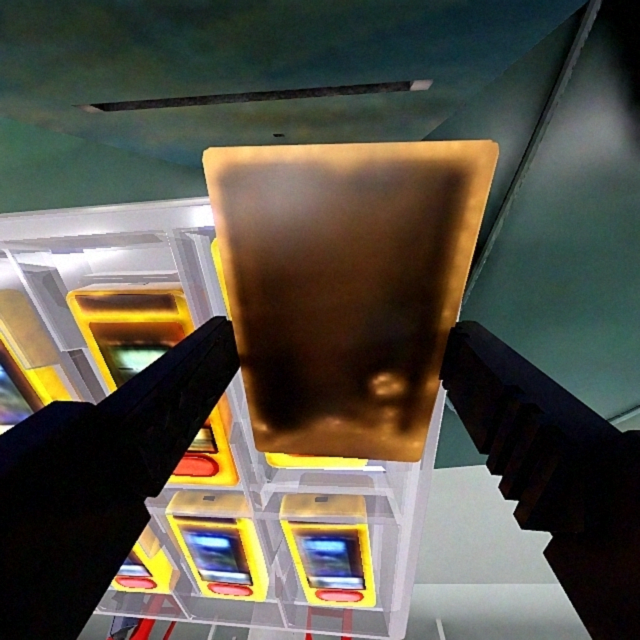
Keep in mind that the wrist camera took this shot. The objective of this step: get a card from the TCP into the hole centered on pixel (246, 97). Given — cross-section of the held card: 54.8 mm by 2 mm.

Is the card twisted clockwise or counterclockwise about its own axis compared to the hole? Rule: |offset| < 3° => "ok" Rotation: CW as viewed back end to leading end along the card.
ok
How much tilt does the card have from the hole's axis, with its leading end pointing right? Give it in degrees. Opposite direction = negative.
1
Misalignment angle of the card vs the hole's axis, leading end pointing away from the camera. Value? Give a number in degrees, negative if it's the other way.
-2
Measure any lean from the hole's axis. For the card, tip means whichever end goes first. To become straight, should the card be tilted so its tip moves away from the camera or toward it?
It should be tilted so its tip moves away from the camera.
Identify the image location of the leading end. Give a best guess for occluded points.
[344, 144]
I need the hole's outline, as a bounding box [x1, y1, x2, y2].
[88, 81, 414, 111]
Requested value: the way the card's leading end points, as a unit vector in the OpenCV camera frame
[-0.01, -0.90, -0.44]
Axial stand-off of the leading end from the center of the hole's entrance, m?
0.0074 m
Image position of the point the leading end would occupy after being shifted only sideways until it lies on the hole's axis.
[251, 147]
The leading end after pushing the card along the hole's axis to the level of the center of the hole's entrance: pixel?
[344, 94]
